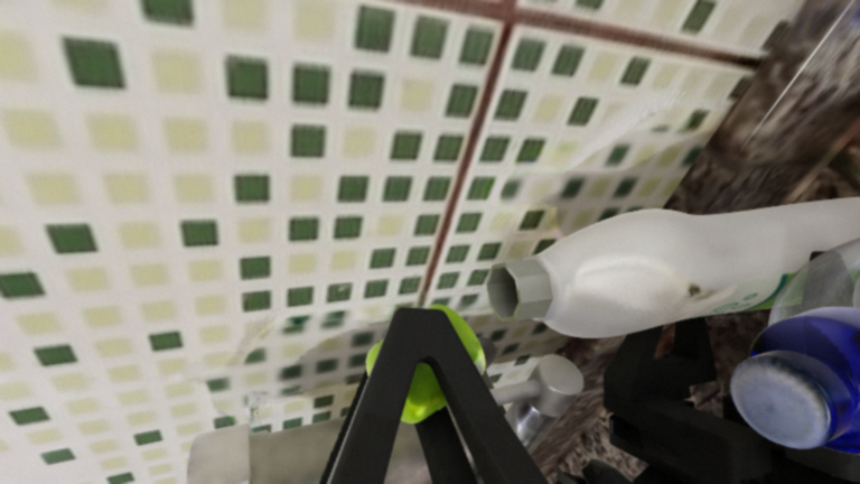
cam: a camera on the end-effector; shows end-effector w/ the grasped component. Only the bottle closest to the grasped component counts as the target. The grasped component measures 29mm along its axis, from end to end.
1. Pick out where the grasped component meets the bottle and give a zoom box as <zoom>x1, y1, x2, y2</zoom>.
<zoom>350, 190, 610, 450</zoom>
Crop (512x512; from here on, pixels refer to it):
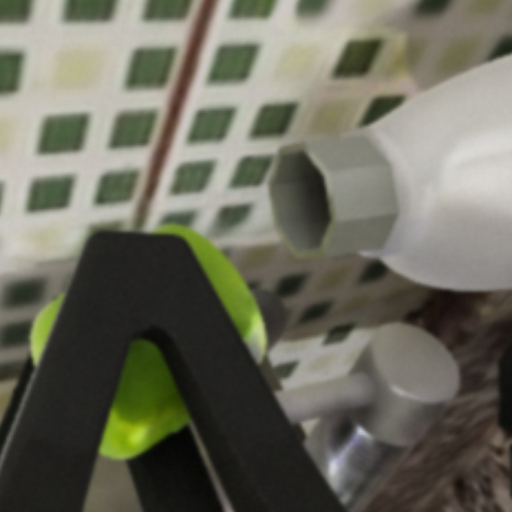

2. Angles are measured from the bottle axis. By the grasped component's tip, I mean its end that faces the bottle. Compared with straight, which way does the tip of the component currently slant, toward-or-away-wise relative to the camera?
Away from the camera

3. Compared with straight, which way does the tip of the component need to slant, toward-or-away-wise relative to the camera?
Toward the camera

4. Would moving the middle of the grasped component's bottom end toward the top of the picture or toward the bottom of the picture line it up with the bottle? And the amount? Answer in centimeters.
up, 1.29 cm

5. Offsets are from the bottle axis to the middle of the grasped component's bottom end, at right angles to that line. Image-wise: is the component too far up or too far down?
Too far down

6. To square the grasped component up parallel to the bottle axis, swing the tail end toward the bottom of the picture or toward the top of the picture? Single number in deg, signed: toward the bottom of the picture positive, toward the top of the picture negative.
-22

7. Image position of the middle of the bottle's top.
(299, 200)

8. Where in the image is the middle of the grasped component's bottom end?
(208, 294)

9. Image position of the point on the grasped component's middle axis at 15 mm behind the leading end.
(135, 346)

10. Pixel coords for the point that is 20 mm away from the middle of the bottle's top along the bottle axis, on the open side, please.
(195, 214)

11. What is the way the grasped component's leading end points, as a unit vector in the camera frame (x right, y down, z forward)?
[0.76, -0.40, 0.51]

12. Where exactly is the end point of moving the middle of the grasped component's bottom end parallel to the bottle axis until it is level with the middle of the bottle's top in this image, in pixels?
(311, 276)

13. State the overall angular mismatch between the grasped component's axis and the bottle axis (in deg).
22°
